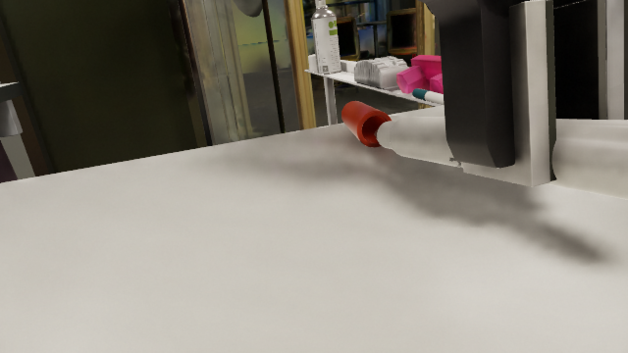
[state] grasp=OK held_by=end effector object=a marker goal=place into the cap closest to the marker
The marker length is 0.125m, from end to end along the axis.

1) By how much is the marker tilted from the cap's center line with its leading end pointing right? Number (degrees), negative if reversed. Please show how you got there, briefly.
Leading end at [375, 133]
50 mm back along its center line: [445, 140]
If it were straight, that would be at [422, 168]
The difference has a component of 22.1 px right
At about 2.93 px/mm, that's 22.1 / 2.93 = 7.5 mm
Its tail end leans asin(7.5 / 50) = 9° that way, so its leading end points left
=> -9
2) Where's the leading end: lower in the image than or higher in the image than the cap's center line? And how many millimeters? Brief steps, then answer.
Leading end at [375, 133], cap at [375, 129]
Gap along the axis ≈ 0.3 mm
Pushed straight in, it lands at [375, 133]
Its miss has a component of 3.4 px down in the image
Scale that way ≈ 2.26 px/mm
Offset = 3.4 / 2.26 = 1.5 mm
=> lower, 1.5 mm
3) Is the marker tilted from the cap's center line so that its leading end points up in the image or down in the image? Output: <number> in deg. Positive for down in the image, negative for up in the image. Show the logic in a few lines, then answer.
Leading end at [375, 133]
50 mm back along its center line: [445, 140]
If it were straight, that would be at [422, 168]
The difference has a component of 26.1 px up in the image
At about 3.01 px/mm, that's 26.1 / 3.01 = 8.7 mm
Its tail end leans asin(8.7 / 50) = 10° that way, so its leading end points down in the image
=> 10
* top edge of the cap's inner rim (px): [376, 115]
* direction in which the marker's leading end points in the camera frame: [-0.31, -0.15, 0.94]
